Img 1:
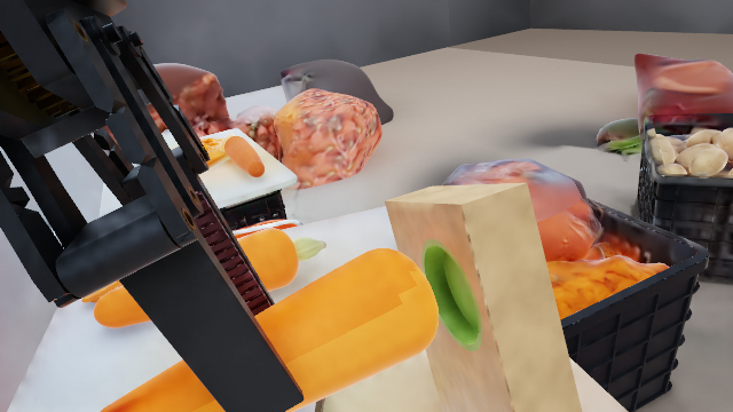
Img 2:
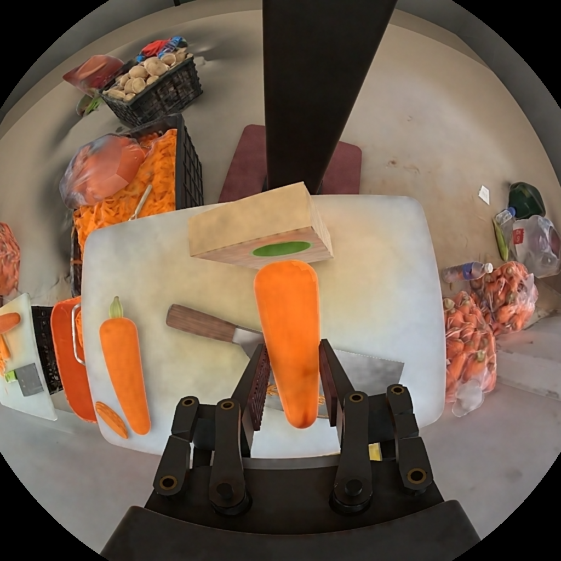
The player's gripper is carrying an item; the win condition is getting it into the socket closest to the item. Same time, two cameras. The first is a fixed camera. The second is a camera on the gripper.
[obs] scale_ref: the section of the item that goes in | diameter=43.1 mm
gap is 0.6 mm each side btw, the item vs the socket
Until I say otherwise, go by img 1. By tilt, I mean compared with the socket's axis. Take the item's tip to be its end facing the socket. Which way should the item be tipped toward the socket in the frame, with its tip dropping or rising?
dropping
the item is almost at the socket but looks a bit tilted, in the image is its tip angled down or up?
its tip is angled up.
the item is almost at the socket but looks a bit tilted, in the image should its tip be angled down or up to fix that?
its tip should be angled down.
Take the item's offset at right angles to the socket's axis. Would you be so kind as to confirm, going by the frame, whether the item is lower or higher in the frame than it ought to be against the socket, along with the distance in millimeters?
Higher, 7.2 mm
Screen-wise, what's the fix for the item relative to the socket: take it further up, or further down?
Take it further down on the screen.
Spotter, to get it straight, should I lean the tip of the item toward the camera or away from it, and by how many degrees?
Away from the camera, 6°
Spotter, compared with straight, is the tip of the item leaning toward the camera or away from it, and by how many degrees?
Toward the camera, 6°
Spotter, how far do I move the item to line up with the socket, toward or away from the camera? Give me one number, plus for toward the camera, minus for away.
-5.0 mm
